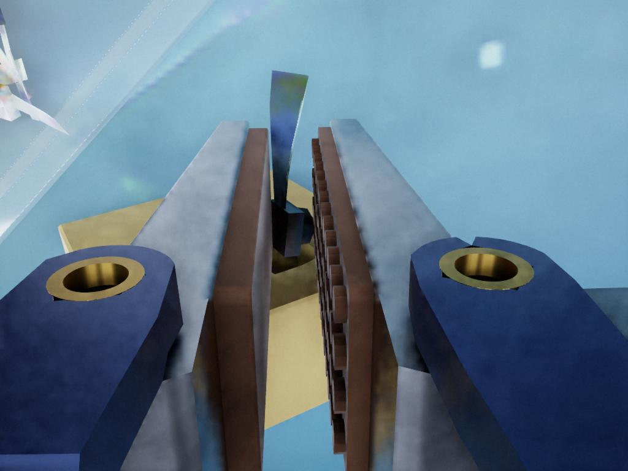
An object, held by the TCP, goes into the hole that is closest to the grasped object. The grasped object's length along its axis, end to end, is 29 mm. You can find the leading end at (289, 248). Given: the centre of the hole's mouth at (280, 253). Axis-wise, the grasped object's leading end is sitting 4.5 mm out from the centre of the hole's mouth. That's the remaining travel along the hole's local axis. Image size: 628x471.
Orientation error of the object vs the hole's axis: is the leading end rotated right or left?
Left
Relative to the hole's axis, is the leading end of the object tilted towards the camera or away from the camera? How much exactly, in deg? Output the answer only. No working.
Towards, 3.1 degrees
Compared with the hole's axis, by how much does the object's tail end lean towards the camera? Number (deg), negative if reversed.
-3.1
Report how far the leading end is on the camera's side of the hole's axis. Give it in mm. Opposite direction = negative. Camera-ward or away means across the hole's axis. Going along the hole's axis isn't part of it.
7.5
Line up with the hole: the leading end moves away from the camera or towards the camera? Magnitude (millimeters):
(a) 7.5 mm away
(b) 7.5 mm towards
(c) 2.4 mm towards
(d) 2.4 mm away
a
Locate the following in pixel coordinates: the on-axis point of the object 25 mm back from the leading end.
(301, 97)
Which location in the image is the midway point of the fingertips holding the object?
(291, 191)
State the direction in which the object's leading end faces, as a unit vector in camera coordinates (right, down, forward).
[-0.09, 0.93, 0.36]
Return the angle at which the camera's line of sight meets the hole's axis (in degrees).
63.5 degrees
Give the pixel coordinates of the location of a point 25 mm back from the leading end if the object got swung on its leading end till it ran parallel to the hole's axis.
(271, 99)
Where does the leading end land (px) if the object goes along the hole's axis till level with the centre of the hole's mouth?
(292, 271)
